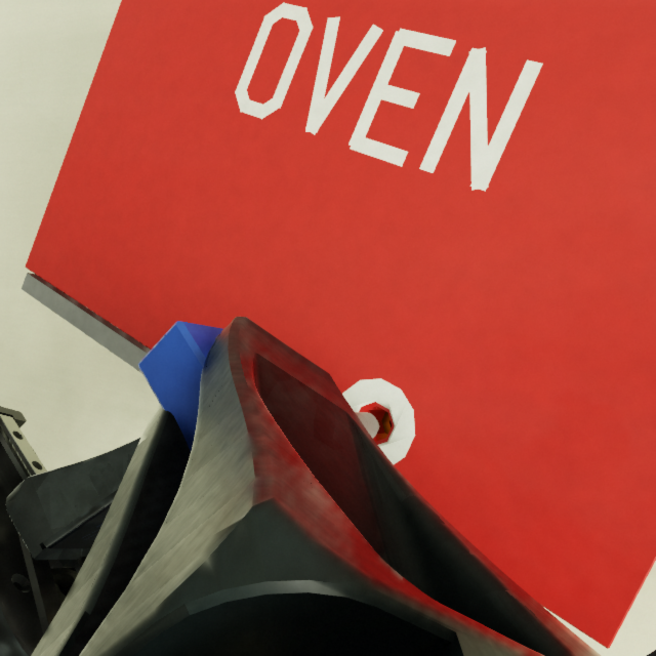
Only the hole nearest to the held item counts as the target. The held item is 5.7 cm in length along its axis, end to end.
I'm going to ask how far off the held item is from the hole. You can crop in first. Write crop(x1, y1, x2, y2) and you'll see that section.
crop(300, 360, 410, 470)
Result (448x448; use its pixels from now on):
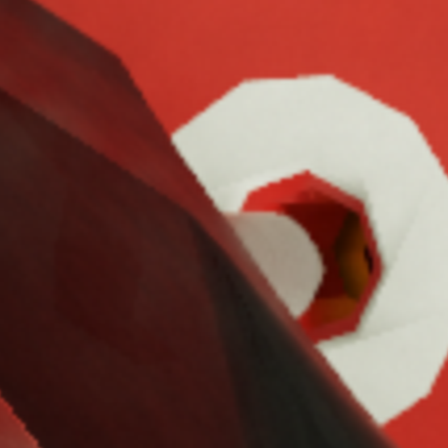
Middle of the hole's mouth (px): (296, 260)
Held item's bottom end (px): (306, 268)
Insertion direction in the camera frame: [0.50, 0.09, 0.86]
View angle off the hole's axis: 26 degrees
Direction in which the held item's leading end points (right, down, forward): [0.48, 0.11, 0.87]
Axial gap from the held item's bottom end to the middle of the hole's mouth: 2.1 mm
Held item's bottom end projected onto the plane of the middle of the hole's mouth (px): (323, 266)
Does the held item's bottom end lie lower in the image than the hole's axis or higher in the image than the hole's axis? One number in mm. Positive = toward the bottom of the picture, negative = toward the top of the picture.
0.5
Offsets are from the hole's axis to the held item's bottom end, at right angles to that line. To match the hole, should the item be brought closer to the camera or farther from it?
Farther
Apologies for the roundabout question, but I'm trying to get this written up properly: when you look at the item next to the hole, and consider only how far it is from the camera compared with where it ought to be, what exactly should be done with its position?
Move it farther from the camera
